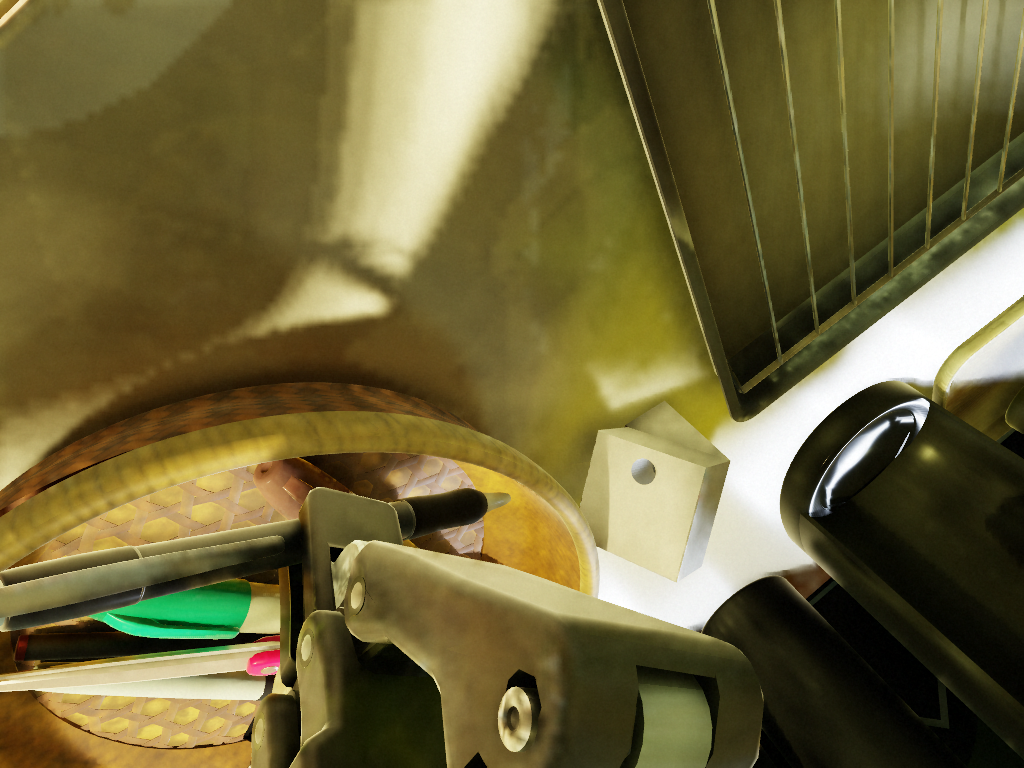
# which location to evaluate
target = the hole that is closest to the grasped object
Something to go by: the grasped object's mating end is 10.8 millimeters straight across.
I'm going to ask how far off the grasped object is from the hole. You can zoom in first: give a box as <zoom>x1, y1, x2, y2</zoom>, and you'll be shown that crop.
<zoom>400, 340, 700, 640</zoom>
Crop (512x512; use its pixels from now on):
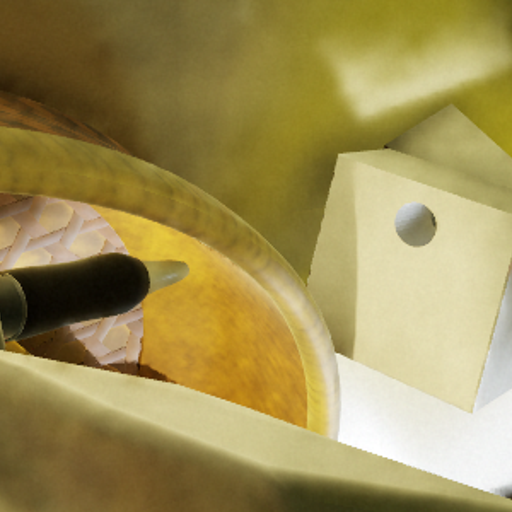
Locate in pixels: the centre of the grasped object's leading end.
(184, 269)
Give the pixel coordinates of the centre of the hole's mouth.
(415, 224)
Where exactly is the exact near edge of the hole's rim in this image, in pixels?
(435, 219)
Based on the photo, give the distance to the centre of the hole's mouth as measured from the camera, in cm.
29.1 cm
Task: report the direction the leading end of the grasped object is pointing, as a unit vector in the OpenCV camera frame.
[0.58, 0.02, 0.81]
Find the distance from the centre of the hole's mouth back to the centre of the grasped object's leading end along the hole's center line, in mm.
93.0 mm
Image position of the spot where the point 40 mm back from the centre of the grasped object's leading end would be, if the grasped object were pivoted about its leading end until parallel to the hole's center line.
(39, 302)
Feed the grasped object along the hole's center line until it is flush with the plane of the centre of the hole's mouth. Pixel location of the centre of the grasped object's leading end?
(392, 221)
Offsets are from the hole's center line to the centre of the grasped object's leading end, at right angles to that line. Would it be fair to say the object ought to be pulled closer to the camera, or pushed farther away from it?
pulled
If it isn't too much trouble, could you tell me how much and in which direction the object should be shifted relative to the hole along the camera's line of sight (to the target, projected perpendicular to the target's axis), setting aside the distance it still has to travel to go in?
6.0 mm toward the camera
